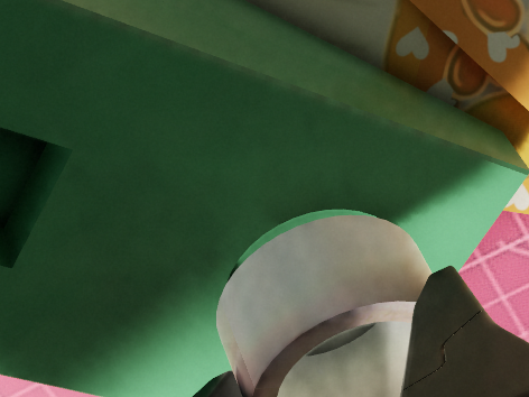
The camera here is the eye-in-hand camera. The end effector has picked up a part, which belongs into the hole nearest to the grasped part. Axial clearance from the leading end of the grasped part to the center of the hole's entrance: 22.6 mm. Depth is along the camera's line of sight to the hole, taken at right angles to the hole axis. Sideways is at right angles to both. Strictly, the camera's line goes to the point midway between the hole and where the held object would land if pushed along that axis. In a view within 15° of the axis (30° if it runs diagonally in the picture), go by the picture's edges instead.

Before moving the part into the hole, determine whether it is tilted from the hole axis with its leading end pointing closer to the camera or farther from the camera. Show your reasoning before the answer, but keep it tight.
If it were straight, the part would be seen about 44° from end-on
It's seen about 50° from end-on
Its rear end leans 50 - 44 = 6° farther from the camera, so its leading end points closer to the camera
=> Closer
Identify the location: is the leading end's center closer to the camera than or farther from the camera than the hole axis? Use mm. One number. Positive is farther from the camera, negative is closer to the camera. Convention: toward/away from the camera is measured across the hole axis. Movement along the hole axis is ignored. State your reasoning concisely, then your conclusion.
Leading end at (320, 296), hole at (317, 288)
Gap along the axis ≈ 22.6 mm
Pushed straight in, it lands at (282, 214)
Its miss has a component of 82.1 px closer to the camera
Scale that way ≈ 4.25 px/mm
Offset = 82.1 / 4.25 = 19.3 mm
=> -19.3
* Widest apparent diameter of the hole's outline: 194 px
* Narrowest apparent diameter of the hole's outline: 142 px
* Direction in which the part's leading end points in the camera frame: [-0.28, -0.69, 0.66]
